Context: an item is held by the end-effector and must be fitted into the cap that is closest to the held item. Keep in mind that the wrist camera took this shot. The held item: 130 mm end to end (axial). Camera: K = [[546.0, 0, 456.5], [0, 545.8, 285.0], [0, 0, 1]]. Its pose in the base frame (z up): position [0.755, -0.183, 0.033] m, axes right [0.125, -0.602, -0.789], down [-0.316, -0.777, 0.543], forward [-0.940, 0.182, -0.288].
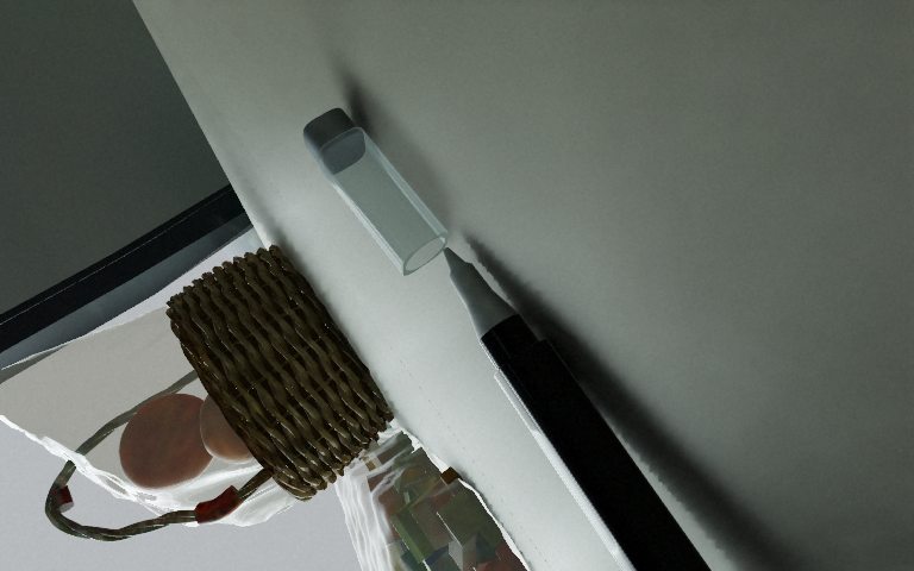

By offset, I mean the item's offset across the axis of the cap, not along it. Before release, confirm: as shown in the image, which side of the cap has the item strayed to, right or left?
Right

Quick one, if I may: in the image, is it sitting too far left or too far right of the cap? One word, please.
right

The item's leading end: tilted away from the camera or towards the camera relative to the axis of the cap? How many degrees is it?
Away, 2 degrees

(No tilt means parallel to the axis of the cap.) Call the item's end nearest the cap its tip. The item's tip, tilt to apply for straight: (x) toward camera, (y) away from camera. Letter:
x

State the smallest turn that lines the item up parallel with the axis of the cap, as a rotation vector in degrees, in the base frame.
[5, 0, -1]

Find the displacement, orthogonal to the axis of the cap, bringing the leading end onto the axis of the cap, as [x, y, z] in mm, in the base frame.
[-2.6, -0.2, 2.7]

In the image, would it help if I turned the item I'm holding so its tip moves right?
No

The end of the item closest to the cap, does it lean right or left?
It leans right.

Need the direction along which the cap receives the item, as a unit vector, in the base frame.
[-0.06, 1.00, 0.01]

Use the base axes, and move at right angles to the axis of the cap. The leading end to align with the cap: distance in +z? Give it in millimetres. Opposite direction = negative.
2.7
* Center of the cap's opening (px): (425, 254)
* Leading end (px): (444, 247)
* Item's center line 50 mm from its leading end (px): (618, 501)
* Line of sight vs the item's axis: 71 degrees
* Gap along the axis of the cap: 1.9 mm
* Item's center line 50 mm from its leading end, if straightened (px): (638, 483)
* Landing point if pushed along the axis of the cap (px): (438, 240)
